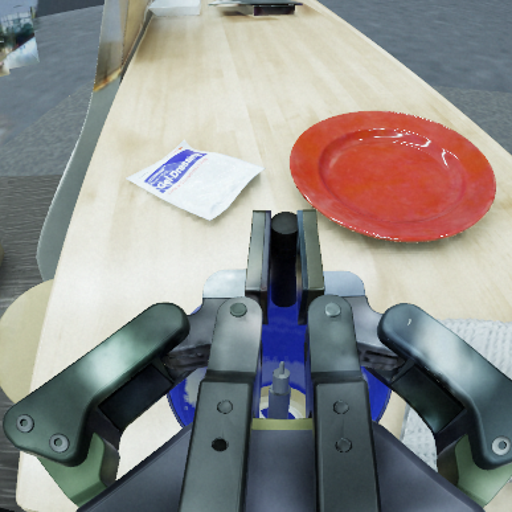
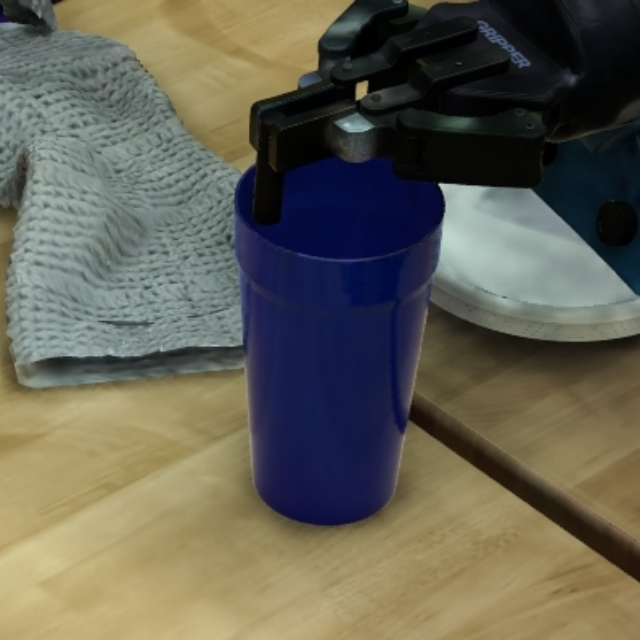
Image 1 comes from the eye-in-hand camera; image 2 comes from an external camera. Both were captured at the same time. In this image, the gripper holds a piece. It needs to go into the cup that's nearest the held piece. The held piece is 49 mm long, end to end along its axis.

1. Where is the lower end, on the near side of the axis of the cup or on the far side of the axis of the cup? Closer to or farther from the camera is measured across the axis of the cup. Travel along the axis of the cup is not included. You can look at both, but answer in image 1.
far side
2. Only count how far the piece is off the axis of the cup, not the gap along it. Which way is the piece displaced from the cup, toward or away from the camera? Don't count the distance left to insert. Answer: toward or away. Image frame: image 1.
away
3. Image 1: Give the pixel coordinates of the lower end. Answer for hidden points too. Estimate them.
(284, 296)
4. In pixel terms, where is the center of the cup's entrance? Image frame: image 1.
(279, 365)
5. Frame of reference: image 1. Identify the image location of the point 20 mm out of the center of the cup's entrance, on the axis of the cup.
(280, 343)
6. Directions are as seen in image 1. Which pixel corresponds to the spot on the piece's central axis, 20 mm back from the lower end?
(285, 269)
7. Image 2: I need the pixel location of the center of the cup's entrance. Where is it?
(339, 199)
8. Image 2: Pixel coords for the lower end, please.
(266, 217)
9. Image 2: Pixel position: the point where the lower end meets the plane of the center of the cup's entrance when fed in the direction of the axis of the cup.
(266, 218)
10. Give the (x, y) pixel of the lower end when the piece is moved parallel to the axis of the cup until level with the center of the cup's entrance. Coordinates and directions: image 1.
(284, 296)
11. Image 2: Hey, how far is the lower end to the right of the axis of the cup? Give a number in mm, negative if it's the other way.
-29.6
